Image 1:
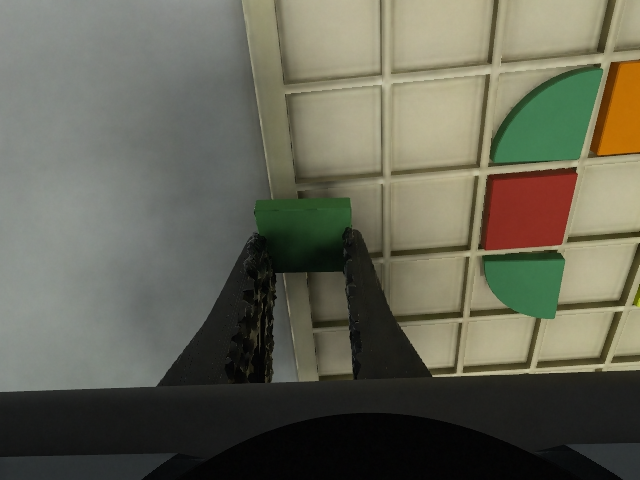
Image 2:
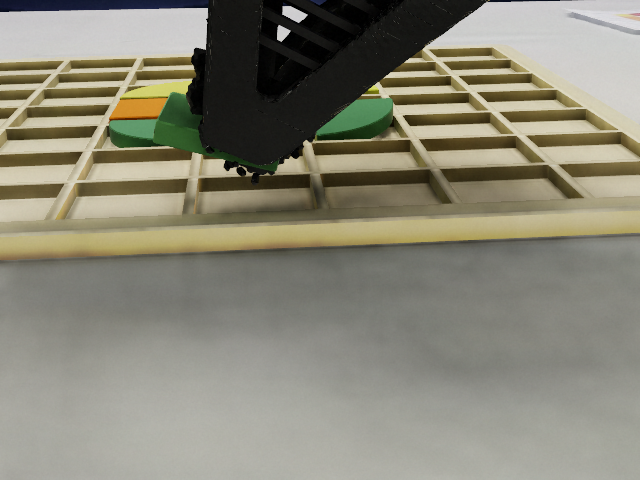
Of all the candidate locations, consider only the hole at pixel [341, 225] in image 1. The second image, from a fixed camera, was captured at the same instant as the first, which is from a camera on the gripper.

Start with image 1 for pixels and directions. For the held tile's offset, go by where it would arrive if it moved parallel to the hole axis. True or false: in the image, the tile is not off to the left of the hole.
False

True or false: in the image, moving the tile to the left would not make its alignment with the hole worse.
False

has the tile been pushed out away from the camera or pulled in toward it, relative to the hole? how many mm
pulled in toward the camera, 6.5 mm

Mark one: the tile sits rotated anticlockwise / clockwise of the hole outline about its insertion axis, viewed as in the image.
clockwise

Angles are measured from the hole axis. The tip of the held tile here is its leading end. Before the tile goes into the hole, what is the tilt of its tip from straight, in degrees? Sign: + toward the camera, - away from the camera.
+16°

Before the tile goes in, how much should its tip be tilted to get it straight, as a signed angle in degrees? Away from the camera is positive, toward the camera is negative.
+16°
